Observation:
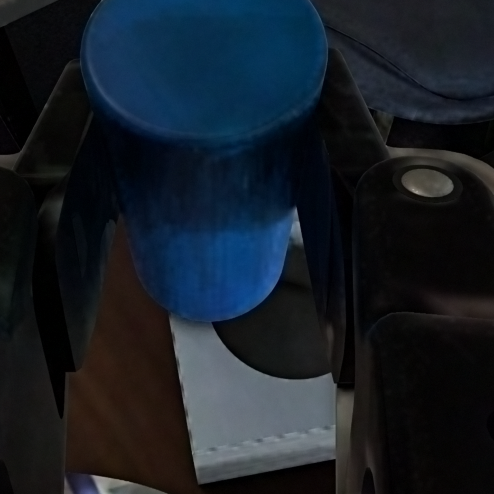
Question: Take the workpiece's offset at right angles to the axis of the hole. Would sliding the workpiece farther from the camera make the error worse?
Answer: Yes
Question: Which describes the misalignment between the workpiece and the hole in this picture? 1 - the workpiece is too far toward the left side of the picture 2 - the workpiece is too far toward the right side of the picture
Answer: 1
